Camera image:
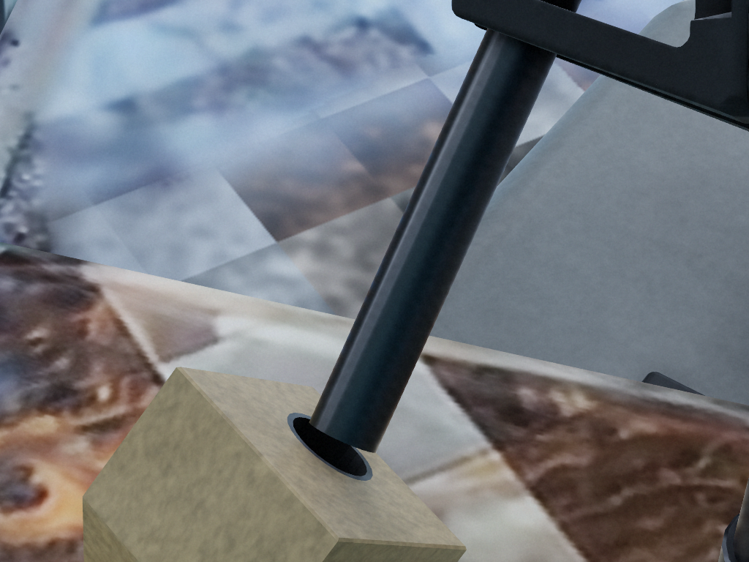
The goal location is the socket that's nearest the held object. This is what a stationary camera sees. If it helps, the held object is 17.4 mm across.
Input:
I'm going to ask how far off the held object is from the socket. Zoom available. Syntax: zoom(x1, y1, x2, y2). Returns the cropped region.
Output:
zoom(220, 222, 560, 562)
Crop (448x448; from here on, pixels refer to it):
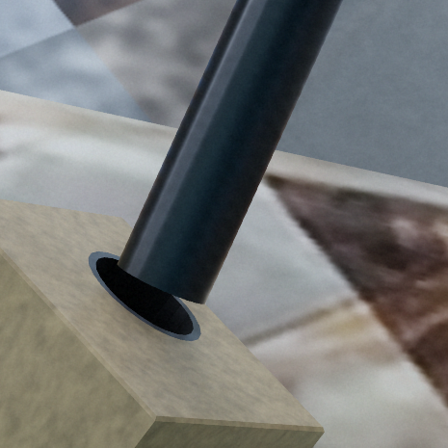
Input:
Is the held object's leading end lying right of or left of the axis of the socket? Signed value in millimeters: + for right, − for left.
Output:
1.0
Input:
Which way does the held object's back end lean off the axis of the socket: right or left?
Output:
left
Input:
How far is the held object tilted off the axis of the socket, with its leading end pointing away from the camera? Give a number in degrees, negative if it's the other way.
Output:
-10
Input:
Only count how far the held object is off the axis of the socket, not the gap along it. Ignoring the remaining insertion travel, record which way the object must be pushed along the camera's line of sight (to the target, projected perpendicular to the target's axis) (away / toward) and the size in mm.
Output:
Away, 4.3 mm
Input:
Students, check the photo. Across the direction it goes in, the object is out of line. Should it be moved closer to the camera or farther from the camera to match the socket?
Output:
Farther
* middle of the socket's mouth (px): [144, 295]
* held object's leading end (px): [161, 283]
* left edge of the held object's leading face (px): [117, 263]
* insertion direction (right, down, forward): [-0.58, 0.78, 0.26]
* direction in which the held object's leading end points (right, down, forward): [-0.41, 0.91, 0.07]
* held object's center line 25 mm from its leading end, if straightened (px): [241, 177]
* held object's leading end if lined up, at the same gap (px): [161, 274]
